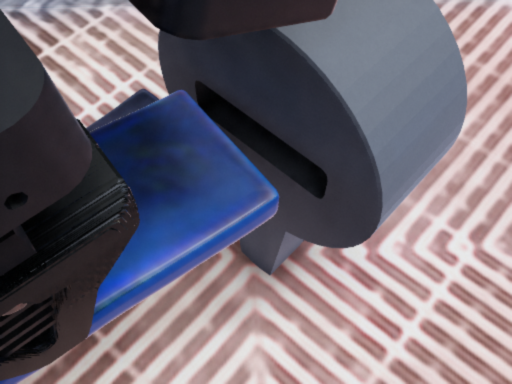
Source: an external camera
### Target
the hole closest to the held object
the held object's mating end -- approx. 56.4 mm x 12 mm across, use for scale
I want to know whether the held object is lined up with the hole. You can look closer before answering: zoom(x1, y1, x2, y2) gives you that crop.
zoom(120, 10, 430, 320)
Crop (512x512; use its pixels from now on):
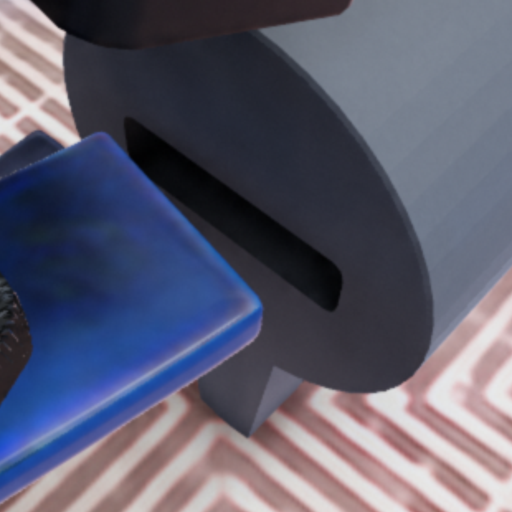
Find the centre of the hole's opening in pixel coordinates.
(226, 211)
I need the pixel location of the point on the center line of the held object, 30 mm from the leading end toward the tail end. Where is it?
(50, 298)
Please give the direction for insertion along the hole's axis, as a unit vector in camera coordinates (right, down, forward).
[0.68, -0.62, 0.40]
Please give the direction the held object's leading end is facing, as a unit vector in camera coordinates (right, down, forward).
[0.80, -0.49, 0.35]
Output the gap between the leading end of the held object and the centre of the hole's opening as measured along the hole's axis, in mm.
12.8 mm
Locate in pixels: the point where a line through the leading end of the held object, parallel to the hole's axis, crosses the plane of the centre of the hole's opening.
(226, 187)
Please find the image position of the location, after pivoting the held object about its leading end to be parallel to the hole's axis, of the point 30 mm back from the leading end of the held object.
(68, 319)
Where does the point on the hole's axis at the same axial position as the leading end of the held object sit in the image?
(183, 247)
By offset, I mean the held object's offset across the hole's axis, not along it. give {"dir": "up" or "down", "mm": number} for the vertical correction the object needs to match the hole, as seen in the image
{"dir": "down", "mm": 3.8}
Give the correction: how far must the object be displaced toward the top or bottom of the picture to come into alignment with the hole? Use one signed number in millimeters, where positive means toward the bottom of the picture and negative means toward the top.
+3.8 mm
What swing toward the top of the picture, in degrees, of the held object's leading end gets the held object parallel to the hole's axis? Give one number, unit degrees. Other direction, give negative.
10
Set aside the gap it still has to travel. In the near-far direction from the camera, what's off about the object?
It's too near the camera.
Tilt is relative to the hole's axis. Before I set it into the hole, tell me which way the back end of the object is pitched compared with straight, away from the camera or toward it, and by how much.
Away from the camera by 3°
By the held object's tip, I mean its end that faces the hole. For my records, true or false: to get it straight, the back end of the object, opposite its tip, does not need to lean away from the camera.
True
